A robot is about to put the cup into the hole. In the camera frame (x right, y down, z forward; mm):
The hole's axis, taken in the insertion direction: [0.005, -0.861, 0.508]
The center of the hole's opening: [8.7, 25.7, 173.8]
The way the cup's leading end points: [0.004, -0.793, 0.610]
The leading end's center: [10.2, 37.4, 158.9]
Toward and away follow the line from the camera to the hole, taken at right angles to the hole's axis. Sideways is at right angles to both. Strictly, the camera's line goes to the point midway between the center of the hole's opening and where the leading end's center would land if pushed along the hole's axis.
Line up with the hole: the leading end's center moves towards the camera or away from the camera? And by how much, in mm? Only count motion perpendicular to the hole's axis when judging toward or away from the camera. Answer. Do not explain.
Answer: 6.7 mm away
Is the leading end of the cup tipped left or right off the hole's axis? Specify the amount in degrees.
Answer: 0.5° left
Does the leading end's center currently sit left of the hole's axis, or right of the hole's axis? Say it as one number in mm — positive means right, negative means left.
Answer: +2.0
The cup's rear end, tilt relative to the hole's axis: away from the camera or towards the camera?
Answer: Towards
